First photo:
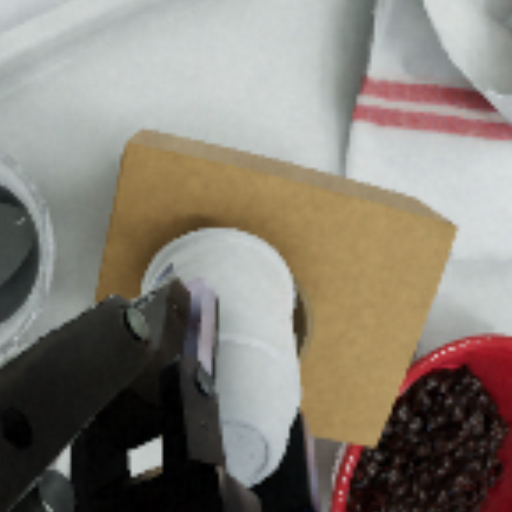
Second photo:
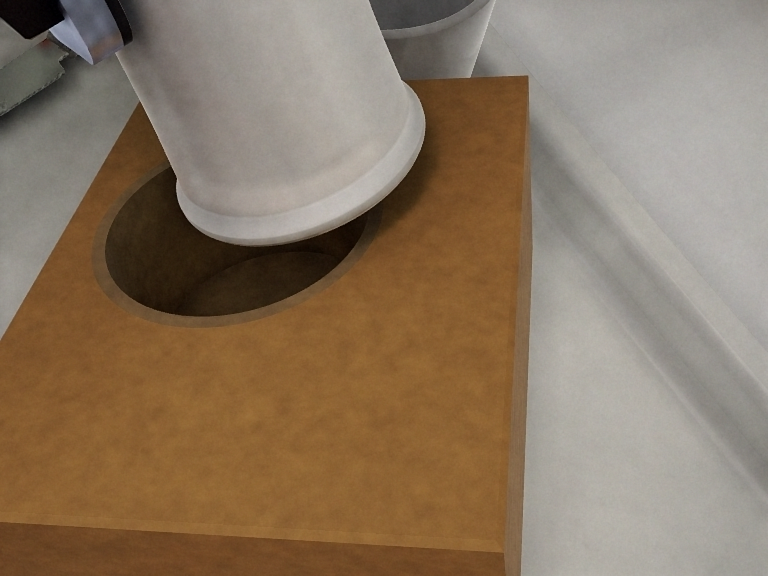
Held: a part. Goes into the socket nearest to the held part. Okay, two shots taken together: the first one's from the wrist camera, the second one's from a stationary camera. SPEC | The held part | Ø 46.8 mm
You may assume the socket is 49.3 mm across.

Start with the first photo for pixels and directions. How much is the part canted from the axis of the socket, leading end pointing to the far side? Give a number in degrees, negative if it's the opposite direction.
-9
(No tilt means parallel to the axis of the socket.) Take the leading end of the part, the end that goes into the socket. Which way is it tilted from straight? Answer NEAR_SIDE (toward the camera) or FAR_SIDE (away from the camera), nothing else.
NEAR_SIDE
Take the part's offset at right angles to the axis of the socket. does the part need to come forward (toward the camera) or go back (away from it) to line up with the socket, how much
back, 14.1 mm
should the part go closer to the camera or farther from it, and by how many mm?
farther from the camera, 14.1 mm
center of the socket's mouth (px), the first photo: [231, 328]
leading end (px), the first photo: [217, 296]
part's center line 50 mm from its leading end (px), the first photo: [222, 394]
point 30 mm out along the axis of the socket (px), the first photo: [234, 368]
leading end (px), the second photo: [301, 156]
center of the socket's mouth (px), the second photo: [237, 218]
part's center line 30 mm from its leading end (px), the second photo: [237, 10]
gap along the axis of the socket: 8.1 mm
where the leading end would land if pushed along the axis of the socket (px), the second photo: [310, 191]
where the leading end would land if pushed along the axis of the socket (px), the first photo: [217, 288]
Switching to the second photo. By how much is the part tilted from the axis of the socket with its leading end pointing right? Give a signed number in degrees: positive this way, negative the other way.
8
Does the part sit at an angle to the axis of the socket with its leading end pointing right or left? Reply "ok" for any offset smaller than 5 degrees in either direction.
right
